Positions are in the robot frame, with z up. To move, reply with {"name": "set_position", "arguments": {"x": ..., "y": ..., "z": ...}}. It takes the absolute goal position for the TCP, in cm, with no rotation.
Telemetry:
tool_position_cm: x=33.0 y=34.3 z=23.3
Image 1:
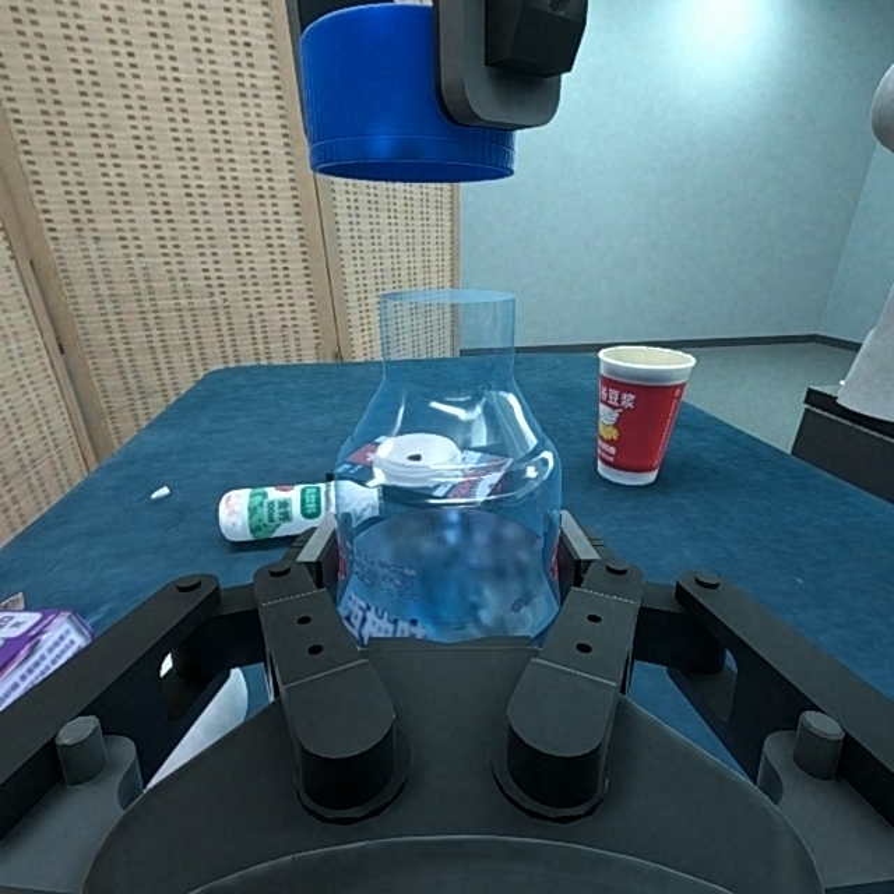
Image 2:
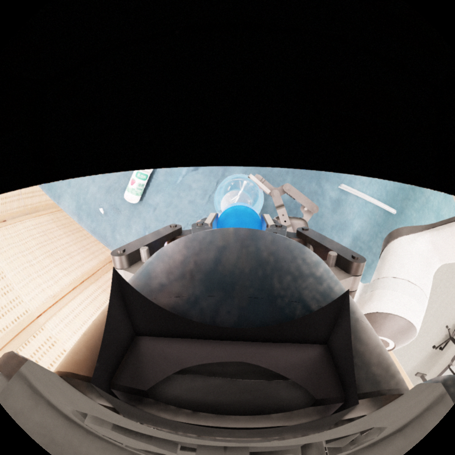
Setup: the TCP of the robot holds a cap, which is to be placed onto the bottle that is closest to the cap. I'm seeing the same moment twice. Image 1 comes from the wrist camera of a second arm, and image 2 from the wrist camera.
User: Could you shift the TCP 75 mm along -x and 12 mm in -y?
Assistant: {"name": "set_position", "arguments": {"x": 25.5, "y": 33.1, "z": 23.3}}
